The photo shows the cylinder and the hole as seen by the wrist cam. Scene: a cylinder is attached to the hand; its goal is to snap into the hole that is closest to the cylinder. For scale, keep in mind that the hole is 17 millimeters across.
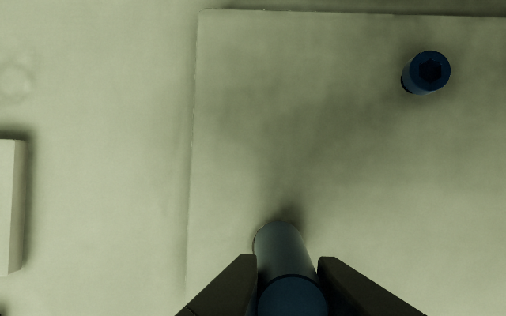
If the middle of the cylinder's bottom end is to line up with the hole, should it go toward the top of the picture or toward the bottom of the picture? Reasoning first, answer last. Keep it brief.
Leading end at (278, 243), hole at (277, 247)
Gap along the axis ≈ 5.1 mm
Pushed straight in, it lands at (278, 241)
Its miss has a component of 5.8 px toward the top of the picture
Scale that way ≈ 2.93 px/mm
Offset = 5.8 / 2.93 = 2.0 mm
=> down
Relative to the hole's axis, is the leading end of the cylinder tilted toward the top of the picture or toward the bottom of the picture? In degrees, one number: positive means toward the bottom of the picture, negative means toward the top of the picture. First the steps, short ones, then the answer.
Leading end at (278, 243)
30 mm back along its center line: (285, 277)
If it were straight, that would be at (280, 264)
The difference has a component of 12.7 px toward the bottom of the picture
At about 3.85 px/mm, that's 12.7 / 3.85 = 3.3 mm
Its tail end leans asin(3.3 / 30) = 6° that way, so its leading end points toward the top of the picture
=> -6
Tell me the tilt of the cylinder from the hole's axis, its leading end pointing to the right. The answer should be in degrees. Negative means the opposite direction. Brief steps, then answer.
Leading end at (278, 243)
30 mm back along its center line: (285, 277)
If it were straight, that would be at (280, 264)
The difference has a component of 4.5 px to the right
At about 3.85 px/mm, that's 4.5 / 3.85 = 1.2 mm
Its tail end leans asin(1.2 / 30) = 2° that way, so its leading end points to the left
=> -2
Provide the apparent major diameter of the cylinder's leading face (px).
48 px
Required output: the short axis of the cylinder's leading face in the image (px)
47 px
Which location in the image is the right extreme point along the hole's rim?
(302, 247)
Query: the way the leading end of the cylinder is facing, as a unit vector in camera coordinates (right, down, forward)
[0.00, -0.09, 1.00]
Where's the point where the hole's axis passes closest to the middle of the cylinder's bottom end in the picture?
(277, 249)
